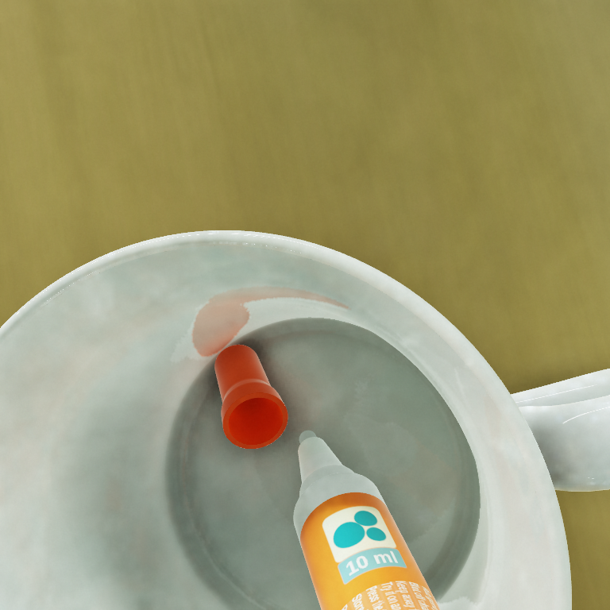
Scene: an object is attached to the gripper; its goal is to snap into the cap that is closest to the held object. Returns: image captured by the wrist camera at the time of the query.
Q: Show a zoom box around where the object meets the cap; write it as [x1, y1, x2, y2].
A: [180, 350, 420, 590]
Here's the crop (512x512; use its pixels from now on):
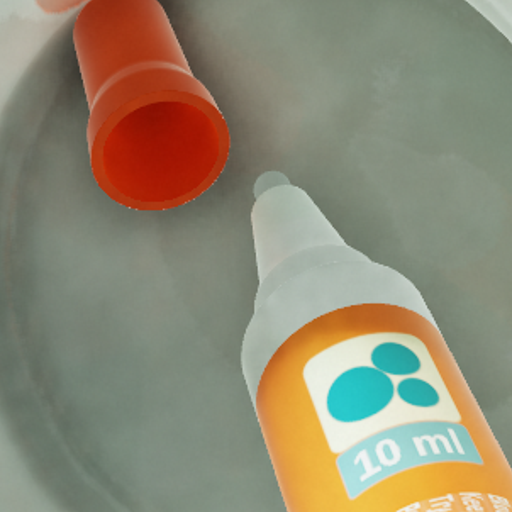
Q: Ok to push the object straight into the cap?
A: Not yet. Swing the object's rear end 3 degrees away from the camera, pivoting on its leading end. Shift the object 9 mm left. Then push it straight in.
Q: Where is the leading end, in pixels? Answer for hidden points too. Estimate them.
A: (269, 182)
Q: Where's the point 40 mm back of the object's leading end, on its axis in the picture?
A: (390, 473)
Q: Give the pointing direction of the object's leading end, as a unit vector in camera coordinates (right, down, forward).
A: [-0.23, -0.37, 0.90]
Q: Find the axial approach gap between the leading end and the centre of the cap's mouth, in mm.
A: 12 mm
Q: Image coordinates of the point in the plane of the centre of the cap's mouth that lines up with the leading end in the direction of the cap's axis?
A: (241, 120)
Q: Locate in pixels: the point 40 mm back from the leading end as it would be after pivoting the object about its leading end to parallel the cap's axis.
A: (405, 486)
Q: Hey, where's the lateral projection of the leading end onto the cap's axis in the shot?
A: (183, 216)
